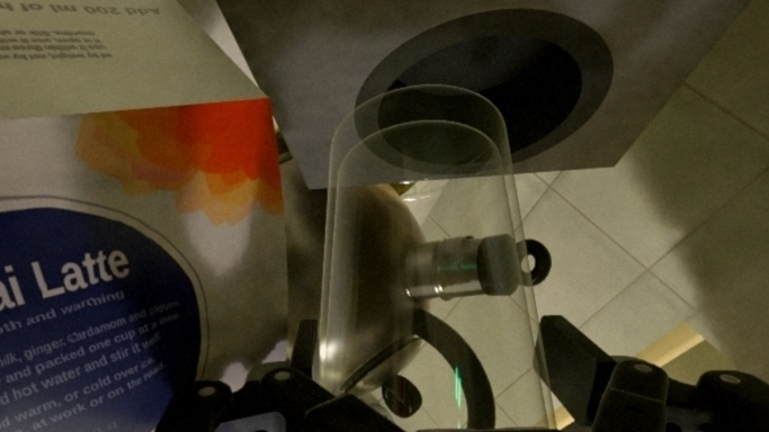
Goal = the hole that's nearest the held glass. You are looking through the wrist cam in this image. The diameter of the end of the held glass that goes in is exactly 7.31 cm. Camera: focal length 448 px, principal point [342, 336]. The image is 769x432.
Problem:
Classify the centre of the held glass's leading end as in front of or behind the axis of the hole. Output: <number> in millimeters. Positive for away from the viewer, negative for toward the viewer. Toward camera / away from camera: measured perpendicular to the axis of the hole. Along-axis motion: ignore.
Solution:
2.4

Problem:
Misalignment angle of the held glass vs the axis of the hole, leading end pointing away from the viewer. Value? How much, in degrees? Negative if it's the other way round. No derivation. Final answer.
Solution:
1

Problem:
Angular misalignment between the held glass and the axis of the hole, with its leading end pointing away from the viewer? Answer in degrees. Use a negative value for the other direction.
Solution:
1

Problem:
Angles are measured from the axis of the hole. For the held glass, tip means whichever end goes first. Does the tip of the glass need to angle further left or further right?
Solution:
Further right

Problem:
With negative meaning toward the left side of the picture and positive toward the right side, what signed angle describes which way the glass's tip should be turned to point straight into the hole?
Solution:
+2°

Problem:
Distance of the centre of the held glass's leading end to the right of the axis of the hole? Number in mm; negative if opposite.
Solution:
-23.1

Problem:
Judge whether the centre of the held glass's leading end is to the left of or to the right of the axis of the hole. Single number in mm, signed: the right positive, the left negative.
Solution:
-23.1

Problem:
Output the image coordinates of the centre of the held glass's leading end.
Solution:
[414, 140]

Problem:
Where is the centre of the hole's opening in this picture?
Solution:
[473, 113]

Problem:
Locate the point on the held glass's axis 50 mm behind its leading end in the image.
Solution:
[421, 257]

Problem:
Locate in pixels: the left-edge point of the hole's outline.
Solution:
[378, 127]

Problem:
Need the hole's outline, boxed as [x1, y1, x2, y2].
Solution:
[377, 35, 581, 164]

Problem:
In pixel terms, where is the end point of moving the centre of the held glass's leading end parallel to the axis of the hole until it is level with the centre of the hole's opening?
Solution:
[414, 125]
